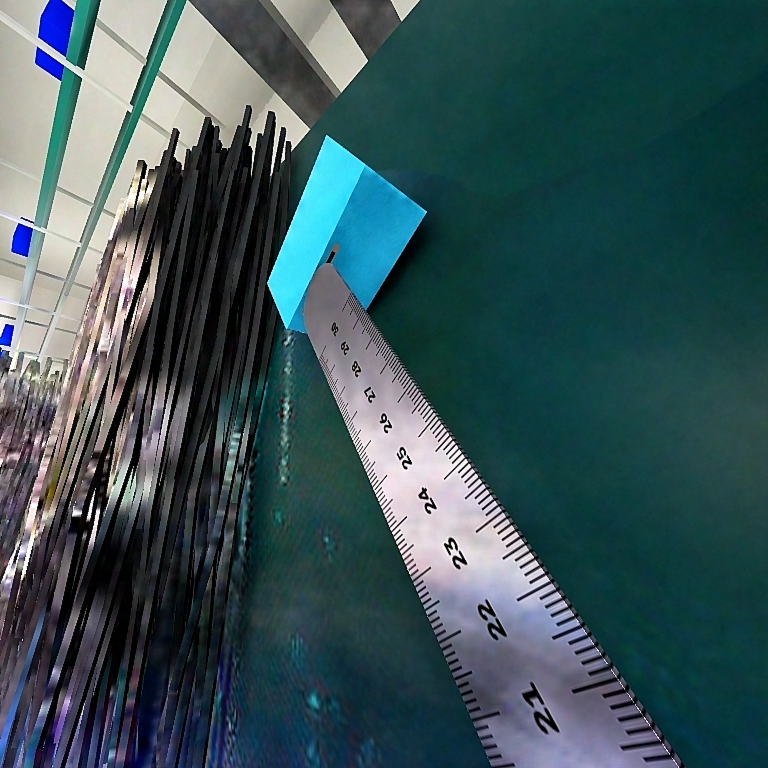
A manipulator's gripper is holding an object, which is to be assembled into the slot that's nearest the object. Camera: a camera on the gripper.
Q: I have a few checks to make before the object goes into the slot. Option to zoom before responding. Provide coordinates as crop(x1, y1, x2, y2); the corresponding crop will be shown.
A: crop(110, 150, 420, 460)
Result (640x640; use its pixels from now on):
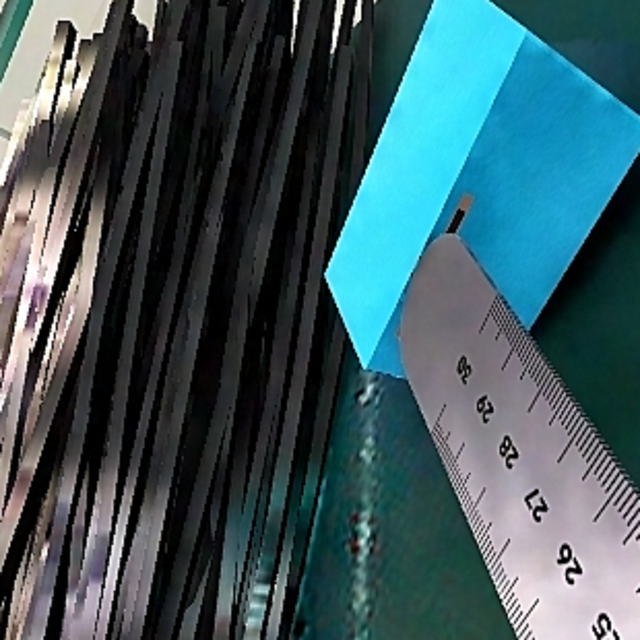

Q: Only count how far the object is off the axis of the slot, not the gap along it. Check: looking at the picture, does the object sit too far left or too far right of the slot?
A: Too far left

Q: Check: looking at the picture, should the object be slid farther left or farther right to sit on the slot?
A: Farther right

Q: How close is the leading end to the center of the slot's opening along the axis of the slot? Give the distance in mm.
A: 8.1 mm

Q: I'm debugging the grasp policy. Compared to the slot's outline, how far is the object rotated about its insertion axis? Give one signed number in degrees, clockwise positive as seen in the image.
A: -3.0°

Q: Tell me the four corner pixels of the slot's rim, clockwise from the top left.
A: (458, 208), (465, 212), (408, 326), (401, 324)

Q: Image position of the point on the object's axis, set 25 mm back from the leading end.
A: (452, 346)

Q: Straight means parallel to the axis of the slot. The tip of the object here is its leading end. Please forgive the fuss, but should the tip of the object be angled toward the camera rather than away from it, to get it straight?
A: Yes

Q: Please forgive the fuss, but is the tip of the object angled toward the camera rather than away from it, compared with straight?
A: No

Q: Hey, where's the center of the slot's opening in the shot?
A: (432, 270)

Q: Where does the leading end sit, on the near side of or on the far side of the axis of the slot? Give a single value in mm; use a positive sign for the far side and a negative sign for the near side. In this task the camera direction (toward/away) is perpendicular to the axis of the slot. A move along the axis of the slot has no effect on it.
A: -6.5

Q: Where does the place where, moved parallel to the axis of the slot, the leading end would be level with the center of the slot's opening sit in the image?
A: (402, 254)

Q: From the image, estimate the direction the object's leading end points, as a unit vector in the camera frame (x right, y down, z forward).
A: [-0.40, -0.67, 0.62]

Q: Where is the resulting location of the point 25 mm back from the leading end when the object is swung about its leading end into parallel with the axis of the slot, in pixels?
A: (459, 354)

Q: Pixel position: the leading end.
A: (414, 275)
